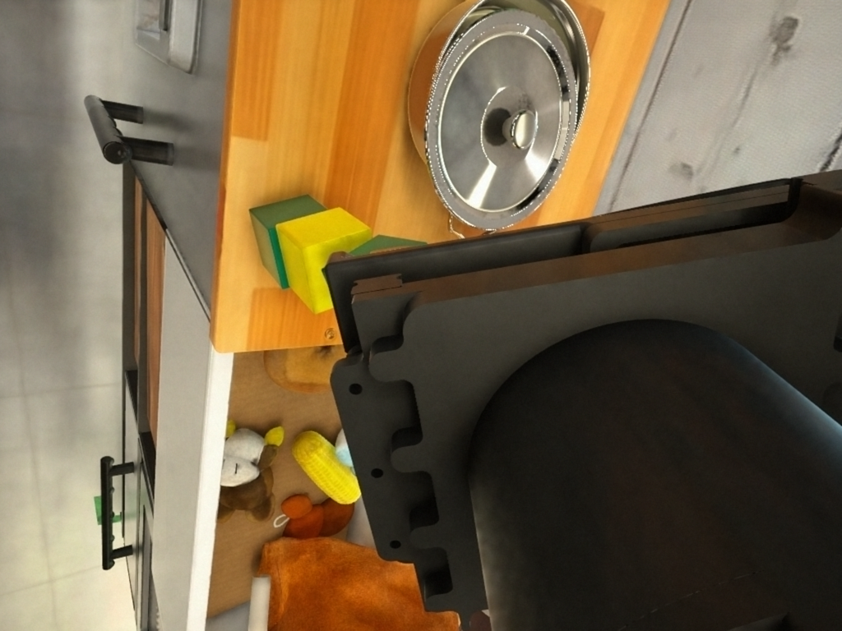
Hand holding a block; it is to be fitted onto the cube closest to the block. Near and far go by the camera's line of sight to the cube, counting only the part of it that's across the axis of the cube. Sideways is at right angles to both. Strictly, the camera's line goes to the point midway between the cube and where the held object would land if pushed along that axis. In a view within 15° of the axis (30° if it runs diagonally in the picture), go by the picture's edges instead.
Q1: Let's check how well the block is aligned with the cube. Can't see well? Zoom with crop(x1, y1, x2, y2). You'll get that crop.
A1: crop(220, 200, 410, 390)
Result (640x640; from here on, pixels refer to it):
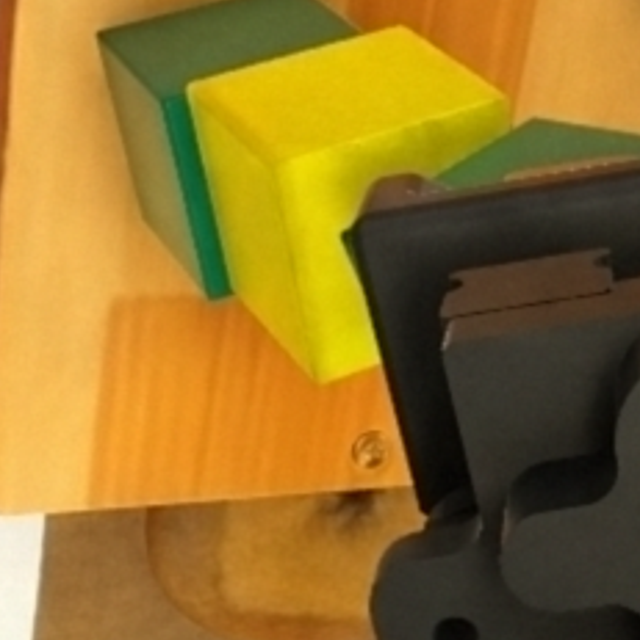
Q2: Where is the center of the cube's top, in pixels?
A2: [413, 243]
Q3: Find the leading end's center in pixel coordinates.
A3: [480, 281]
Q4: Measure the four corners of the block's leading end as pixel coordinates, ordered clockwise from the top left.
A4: [334, 232], [533, 113], [608, 323], [427, 448]
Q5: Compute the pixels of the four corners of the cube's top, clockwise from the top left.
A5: [271, 165], [511, 94], [536, 311], [317, 389]
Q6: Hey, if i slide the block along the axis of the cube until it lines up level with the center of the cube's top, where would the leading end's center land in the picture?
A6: [447, 251]
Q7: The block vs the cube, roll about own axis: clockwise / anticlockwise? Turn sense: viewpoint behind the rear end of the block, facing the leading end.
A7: Anticlockwise
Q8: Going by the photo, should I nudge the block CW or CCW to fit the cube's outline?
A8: Nudge it 9° CW.
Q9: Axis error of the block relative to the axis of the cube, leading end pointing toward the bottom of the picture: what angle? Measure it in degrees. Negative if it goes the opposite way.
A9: 15
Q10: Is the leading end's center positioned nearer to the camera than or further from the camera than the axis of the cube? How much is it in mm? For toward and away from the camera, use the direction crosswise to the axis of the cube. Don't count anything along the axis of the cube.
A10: Further, 4.4 mm
